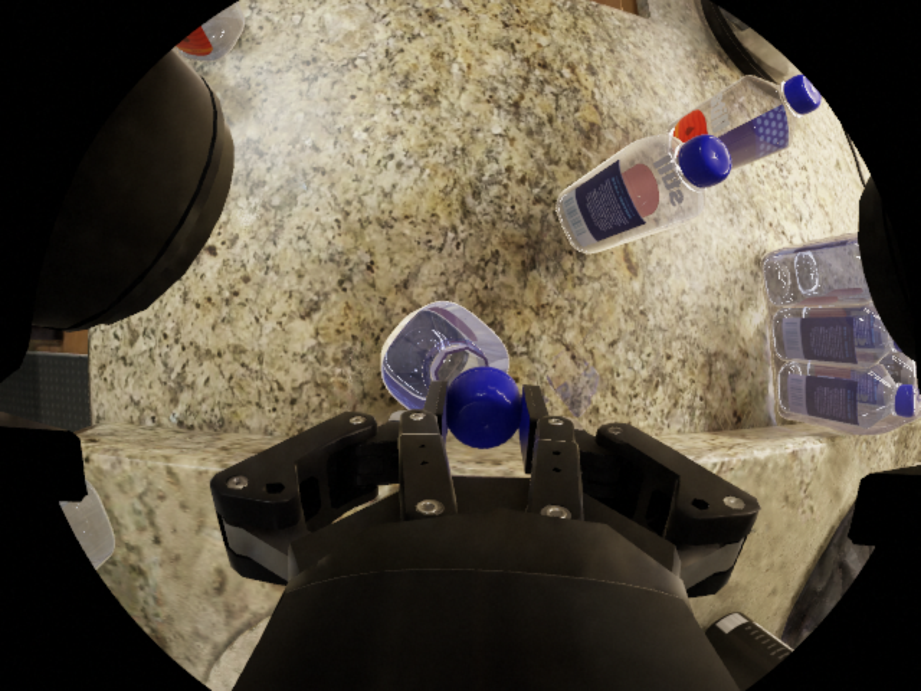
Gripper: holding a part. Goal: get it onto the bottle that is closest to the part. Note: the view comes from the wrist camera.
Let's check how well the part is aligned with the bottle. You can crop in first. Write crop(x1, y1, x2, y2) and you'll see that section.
crop(420, 350, 570, 500)
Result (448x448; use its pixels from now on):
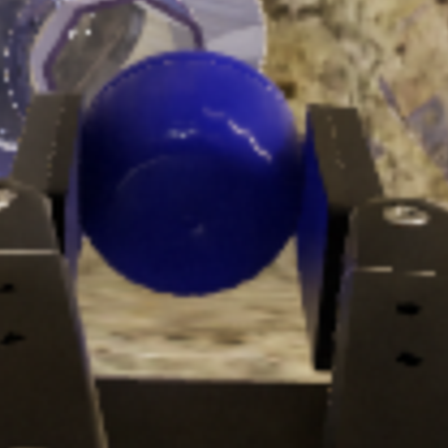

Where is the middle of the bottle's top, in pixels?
(129, 78)

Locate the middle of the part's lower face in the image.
(188, 140)

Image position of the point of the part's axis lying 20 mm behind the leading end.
(189, 219)

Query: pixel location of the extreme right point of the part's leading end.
(295, 147)

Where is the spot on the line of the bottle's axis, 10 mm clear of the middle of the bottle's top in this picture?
(141, 85)

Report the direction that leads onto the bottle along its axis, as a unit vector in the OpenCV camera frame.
[-0.17, -0.04, 0.98]

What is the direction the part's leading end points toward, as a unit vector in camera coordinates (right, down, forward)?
[0.04, -0.43, 0.90]

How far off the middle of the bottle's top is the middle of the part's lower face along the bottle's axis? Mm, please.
Hard to tell when looking along the axis: probably 5 to 27 mm. A look from the side would help.

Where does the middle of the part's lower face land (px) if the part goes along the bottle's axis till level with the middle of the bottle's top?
(173, 129)

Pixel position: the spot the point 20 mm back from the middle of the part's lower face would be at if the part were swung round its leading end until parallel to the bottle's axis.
(223, 162)

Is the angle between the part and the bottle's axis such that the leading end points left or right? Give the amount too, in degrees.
right, 11°

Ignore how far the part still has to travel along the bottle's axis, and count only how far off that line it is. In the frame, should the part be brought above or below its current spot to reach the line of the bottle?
Above

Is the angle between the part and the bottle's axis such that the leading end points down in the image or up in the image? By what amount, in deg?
up, 23°

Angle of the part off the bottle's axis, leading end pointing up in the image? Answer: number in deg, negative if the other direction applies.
23

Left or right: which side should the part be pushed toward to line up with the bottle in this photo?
left

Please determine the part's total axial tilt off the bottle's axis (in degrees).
26°
